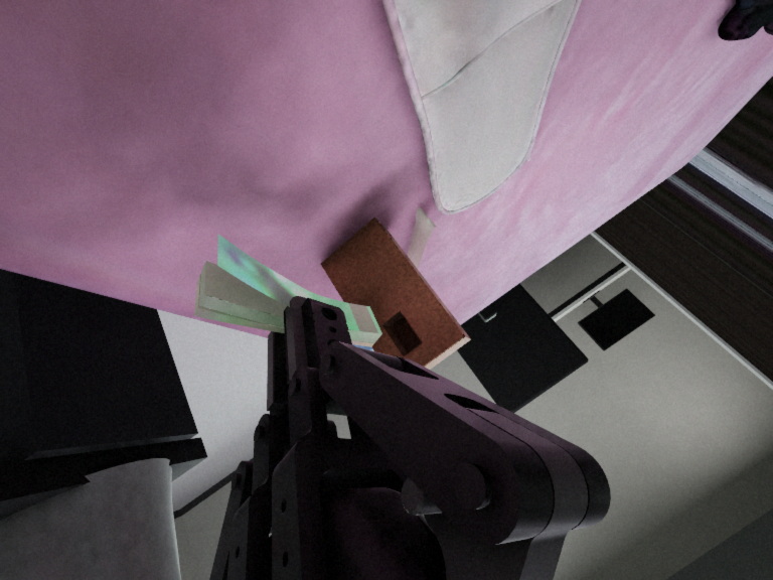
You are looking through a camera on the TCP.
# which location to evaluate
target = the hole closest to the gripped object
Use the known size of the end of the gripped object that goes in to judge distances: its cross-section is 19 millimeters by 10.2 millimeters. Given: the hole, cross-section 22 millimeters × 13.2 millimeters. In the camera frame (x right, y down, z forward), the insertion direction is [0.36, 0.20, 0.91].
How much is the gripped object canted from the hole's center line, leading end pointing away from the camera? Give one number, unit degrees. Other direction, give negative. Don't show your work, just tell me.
-28
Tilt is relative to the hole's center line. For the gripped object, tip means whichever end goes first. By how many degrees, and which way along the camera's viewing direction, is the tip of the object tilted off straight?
28° toward the camera
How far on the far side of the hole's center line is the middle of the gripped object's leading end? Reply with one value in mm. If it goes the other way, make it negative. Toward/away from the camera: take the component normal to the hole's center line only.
7.4
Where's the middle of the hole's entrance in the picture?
[401, 333]
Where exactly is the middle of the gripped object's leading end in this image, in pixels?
[370, 326]
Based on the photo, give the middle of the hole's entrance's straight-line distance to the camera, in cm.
18.3 cm
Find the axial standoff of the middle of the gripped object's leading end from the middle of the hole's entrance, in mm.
26.2 mm
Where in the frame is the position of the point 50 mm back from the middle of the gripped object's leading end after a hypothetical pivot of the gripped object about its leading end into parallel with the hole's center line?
[313, 312]
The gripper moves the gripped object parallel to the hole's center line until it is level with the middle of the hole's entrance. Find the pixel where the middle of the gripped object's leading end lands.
[389, 330]
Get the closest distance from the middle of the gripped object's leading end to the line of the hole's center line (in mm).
7.4 mm
